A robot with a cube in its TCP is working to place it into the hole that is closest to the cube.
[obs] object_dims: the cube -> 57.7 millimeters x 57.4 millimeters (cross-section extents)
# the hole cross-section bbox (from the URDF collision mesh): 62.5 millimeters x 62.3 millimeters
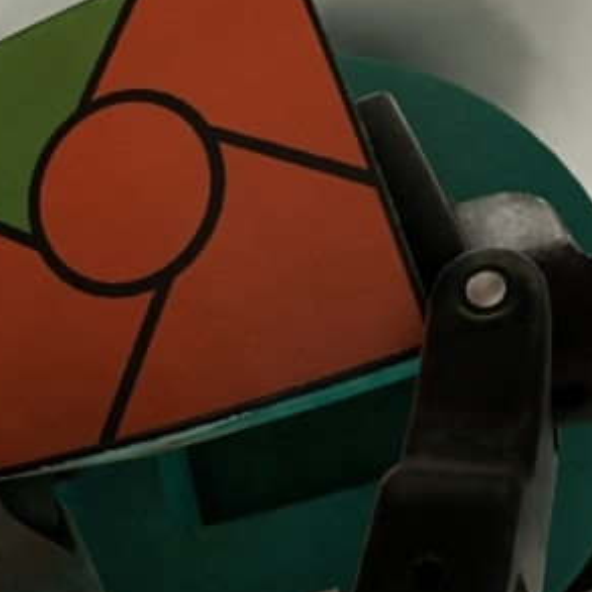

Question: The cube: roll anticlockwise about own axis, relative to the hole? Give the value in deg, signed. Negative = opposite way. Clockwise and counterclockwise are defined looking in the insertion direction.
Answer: 0
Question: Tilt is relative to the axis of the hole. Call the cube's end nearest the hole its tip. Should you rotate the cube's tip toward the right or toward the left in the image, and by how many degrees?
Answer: Toward the left, 10°
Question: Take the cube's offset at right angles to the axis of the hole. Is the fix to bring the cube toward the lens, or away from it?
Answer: Toward the lens, 13 mm.
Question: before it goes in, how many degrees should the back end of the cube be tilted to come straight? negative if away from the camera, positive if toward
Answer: -9°
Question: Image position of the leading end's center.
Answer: (245, 271)
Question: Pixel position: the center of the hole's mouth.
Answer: (290, 342)
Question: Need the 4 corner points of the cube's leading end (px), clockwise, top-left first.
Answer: (83, 188), (338, 90), (438, 366), (149, 455)
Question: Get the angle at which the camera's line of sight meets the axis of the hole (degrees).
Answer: 17°
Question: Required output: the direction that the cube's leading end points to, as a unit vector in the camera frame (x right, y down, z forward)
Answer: [0.23, 0.26, 0.94]
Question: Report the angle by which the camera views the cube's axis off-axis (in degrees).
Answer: 18°
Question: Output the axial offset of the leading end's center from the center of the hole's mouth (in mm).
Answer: 11 mm
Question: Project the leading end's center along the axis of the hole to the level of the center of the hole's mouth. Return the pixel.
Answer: (252, 290)
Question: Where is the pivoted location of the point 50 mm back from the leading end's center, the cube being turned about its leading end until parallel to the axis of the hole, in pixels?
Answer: (191, 129)
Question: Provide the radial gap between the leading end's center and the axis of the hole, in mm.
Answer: 14 mm
